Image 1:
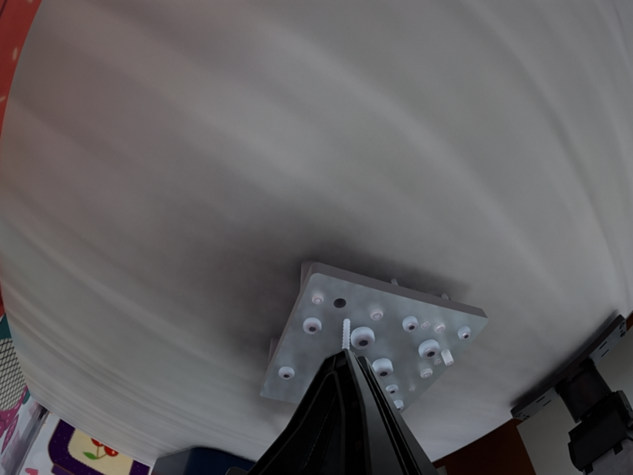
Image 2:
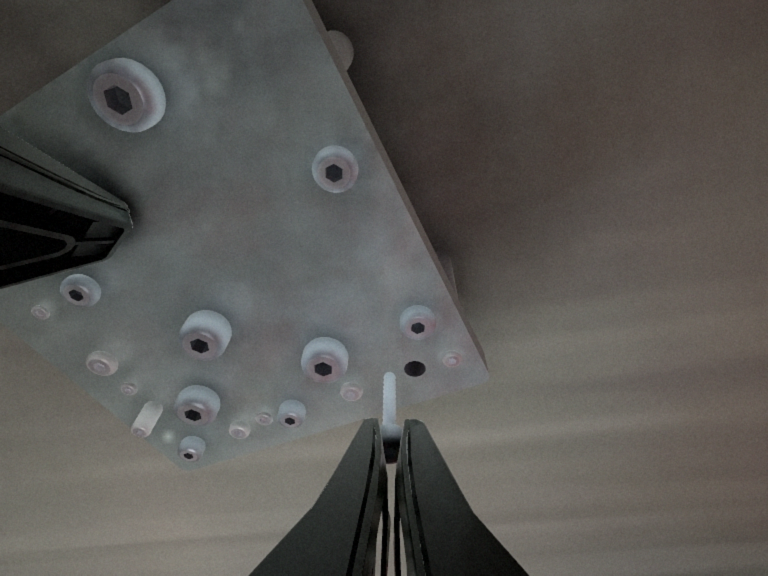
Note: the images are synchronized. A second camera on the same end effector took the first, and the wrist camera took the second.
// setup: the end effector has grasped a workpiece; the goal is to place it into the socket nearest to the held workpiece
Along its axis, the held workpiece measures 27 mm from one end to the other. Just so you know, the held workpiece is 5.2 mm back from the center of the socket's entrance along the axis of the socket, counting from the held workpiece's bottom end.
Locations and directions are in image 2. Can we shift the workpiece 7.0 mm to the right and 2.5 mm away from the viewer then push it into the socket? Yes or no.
No. Swing the workpiece's back end 9 degrees away from the viewer, pivoting on its leading end. Then make that move, and slide it straight in.
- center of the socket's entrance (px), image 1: (339, 303)
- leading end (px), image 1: (346, 320)
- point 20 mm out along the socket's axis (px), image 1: (343, 333)
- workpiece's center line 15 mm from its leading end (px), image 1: (345, 345)
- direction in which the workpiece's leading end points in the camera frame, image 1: [0.10, -0.55, 0.83]
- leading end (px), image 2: (389, 375)
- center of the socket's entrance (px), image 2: (414, 368)
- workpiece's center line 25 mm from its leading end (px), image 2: (389, 444)
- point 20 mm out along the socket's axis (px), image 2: (417, 426)
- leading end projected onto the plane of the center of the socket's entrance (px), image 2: (389, 362)
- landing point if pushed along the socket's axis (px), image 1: (345, 313)
